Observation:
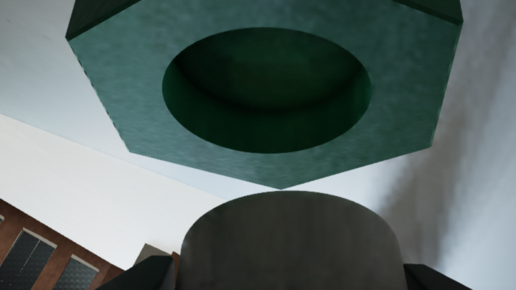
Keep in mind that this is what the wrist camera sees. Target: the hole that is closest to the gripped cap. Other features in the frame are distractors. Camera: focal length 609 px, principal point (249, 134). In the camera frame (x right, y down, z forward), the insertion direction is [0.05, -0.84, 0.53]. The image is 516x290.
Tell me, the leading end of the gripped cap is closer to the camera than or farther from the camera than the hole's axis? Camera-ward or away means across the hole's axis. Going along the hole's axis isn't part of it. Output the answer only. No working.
Farther

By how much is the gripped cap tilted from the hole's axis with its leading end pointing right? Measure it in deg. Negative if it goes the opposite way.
-1

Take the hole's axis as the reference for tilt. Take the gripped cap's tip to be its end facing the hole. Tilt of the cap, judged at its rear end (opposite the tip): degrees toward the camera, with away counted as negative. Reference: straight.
9°

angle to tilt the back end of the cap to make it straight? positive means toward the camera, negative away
-9°
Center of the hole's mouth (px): (266, 99)
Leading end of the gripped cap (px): (289, 247)
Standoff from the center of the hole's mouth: 27 mm
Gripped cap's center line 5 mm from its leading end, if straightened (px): (289, 274)
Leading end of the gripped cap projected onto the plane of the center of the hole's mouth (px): (292, 119)
